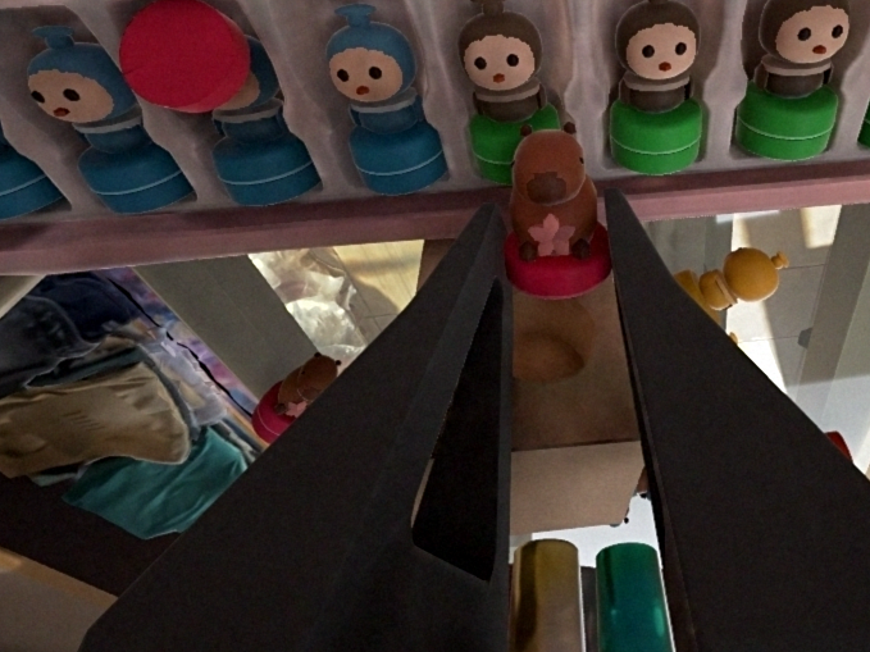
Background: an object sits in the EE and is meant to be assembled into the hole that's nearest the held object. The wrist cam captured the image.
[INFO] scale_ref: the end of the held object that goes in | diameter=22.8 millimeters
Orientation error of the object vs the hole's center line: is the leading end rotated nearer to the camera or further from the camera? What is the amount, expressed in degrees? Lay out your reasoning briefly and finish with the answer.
If it were straight, the object would be seen about 45° from end-on
It's seen about 52° from end-on
Its tail end leans 52 - 45 = 7° further from the camera, so its leading end points nearer to the camera
So: nearer, 7°
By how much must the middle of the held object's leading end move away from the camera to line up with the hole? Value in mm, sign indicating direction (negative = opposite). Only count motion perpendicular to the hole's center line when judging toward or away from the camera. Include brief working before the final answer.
Leading end at (559, 263), hole at (541, 331)
Gap along the axis ≈ 23.0 mm
Pushed straight in, it lands at (551, 331)
Its miss has a component of 1.2 px further from the camera
Scale that way ≈ 3.48 px/mm
Offset = 1.2 / 3.48 = 0.3 mm
So: -0.3
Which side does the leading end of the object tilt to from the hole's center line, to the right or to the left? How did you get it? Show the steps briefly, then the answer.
Leading end at (559, 263)
30 mm back along its center line: (547, 131)
If it were straight, that would be at (572, 142)
The difference has a component of 26.2 px to the left
At about 5.6 px/mm, that's 26.2 / 5.6 = 4.7 mm
Its tail end leans asin(4.7 / 30) = 9° that way, so its leading end points to the right
So: right
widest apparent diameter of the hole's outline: 112 px
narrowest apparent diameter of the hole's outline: 93 px
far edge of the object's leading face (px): (562, 232)
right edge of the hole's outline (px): (596, 336)
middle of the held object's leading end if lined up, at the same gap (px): (547, 263)
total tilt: 11°
